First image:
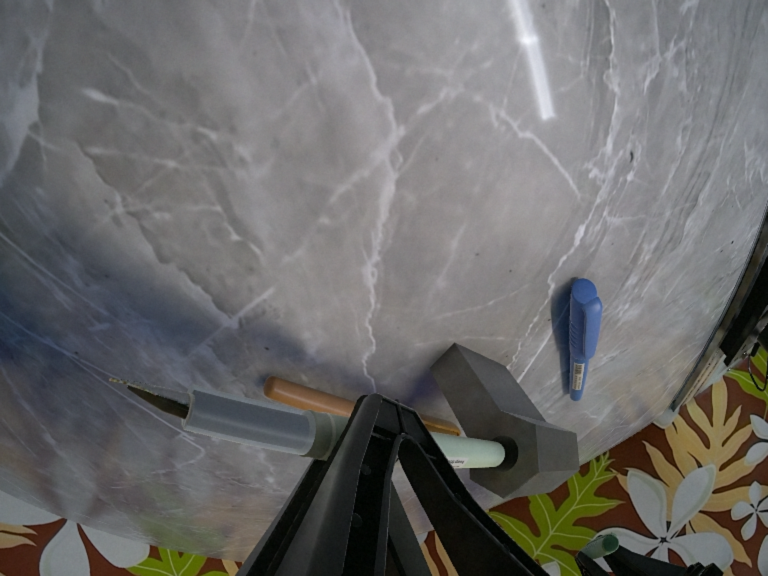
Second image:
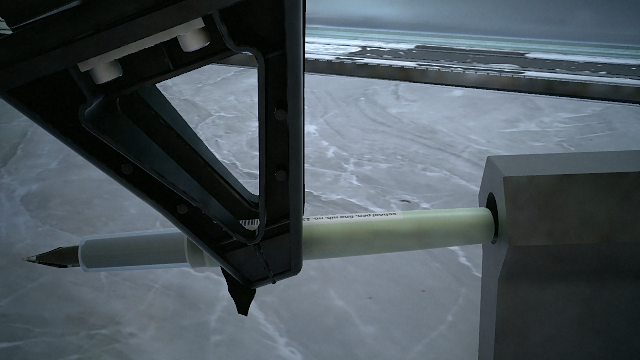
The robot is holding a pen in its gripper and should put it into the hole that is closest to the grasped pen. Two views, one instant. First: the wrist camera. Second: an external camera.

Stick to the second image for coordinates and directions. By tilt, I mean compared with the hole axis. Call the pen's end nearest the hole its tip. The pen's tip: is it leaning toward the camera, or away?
away

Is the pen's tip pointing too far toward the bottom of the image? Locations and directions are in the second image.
No

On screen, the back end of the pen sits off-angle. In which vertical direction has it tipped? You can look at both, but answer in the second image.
Down

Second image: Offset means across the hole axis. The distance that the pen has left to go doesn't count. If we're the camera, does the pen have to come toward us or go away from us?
away from us

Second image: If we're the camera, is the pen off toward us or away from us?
toward us

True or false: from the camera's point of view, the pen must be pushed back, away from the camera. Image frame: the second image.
True

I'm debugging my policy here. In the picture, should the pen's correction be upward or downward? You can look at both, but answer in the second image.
Upward

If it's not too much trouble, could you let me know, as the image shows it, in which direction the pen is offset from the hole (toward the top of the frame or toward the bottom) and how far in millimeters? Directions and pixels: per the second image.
Toward the bottom of the frame, 2 mm

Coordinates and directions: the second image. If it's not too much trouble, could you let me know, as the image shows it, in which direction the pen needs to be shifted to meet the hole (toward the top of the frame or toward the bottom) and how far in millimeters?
Toward the top of the frame, 2 mm
